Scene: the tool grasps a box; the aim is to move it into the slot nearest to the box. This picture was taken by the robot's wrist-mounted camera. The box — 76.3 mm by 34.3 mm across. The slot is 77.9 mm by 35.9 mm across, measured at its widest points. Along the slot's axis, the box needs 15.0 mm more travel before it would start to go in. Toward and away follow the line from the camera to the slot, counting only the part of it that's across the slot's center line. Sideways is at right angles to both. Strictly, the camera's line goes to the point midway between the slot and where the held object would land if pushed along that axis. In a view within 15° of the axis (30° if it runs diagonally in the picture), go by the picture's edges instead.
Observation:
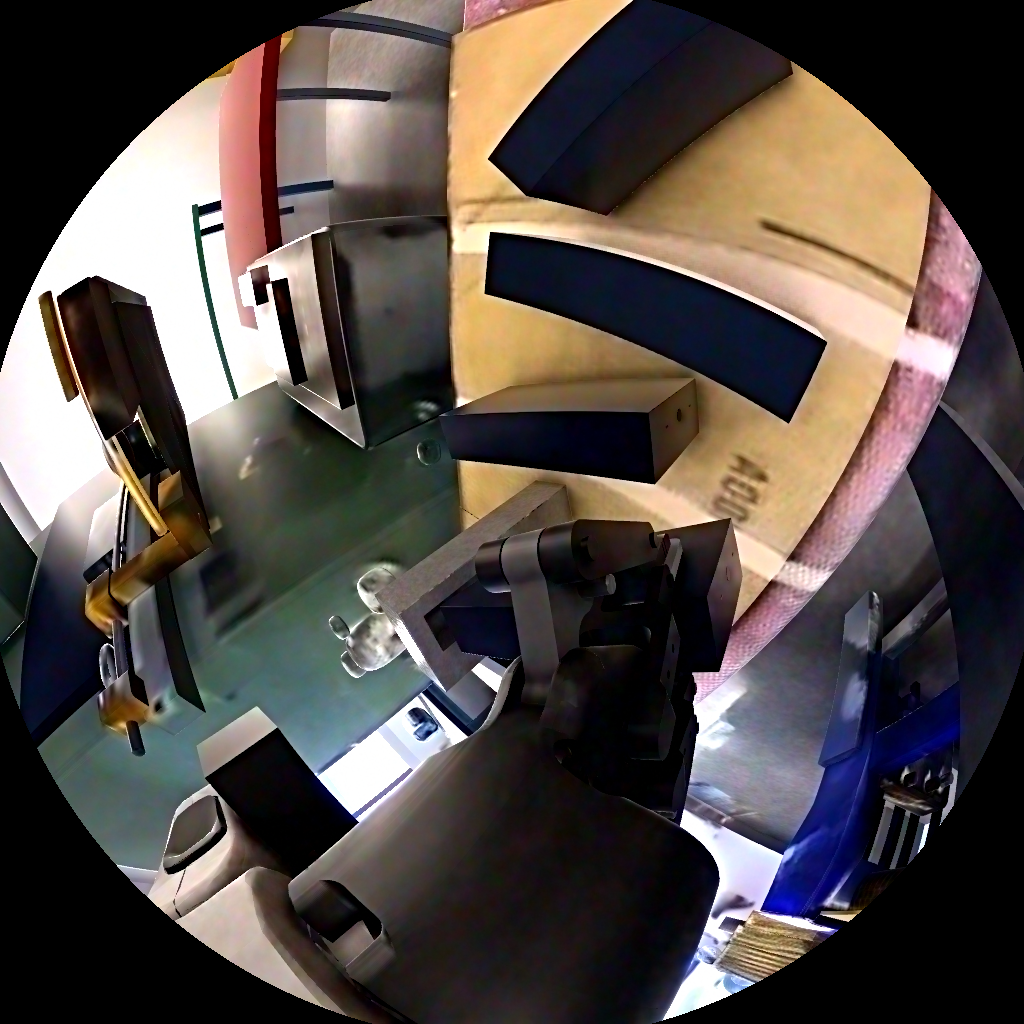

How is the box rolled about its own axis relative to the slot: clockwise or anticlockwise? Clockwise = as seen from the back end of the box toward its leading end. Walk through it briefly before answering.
Across its leading end, its midline runs from (480, 578) to (499, 621)
Matched to the slot, that would run from (477, 580) to (502, 619)
So it's rolled about 10° clockwise
Answer: clockwise
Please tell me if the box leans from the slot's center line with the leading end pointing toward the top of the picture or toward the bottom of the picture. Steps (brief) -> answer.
Leading end at (490, 600)
50 mm back along its center line: (547, 598)
If it were straight, that would be at (546, 627)
The difference has a component of 25.6 px toward the top of the picture
At about 1.69 px/mm, that's 25.6 / 1.69 = 15.1 mm
Its back end leans asin(15.1 / 50) = 18° that way, so its leading end points toward the bottom of the picture
Answer: down
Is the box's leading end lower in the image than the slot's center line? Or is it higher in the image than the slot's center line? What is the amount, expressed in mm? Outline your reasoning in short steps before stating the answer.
Leading end at (490, 600), slot at (474, 600)
Gap along the axis ≈ 15.0 mm
Pushed straight in, it lands at (476, 593)
Its miss has a component of 7.2 px toward the top of the picture
Scale that way ≈ 1.4 px/mm
Offset = 7.2 / 1.4 = 5.1 mm
Answer: 5.1 mm higher
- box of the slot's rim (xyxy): [423, 550, 516, 651]
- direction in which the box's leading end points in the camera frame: [-0.71, 0.19, 0.68]
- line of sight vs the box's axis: 42°
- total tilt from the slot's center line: 20°
